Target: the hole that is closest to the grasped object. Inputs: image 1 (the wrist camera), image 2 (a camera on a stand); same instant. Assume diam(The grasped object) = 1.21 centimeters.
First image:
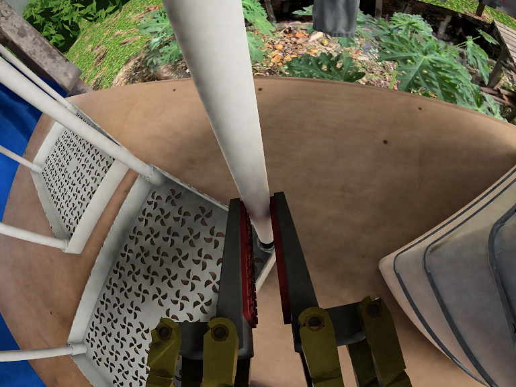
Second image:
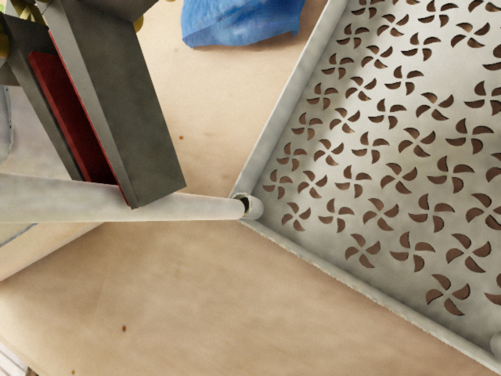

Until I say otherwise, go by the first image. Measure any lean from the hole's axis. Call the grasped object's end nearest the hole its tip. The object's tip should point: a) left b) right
b

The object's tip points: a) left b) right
a

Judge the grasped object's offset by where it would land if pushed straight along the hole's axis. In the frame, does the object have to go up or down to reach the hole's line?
It has to go down in the frame.

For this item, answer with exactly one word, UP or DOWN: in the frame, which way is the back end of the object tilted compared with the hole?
UP
